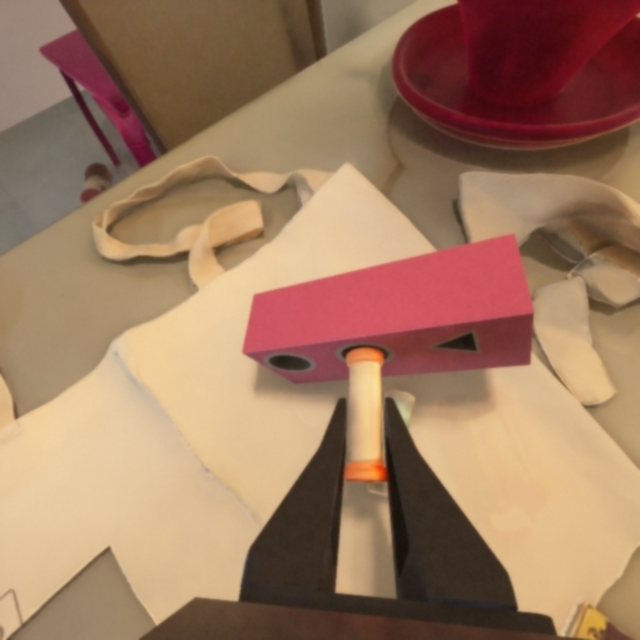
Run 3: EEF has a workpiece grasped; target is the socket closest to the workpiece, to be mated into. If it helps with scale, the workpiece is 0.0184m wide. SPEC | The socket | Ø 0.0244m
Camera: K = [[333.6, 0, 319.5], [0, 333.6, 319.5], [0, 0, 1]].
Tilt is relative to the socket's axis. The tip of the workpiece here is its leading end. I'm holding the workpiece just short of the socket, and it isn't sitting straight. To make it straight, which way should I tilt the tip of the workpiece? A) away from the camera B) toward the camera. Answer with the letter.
B

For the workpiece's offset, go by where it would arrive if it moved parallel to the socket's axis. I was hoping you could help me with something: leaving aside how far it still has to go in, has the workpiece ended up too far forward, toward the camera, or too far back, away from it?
forward

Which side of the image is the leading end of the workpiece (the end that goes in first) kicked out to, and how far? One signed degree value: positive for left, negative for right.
2°
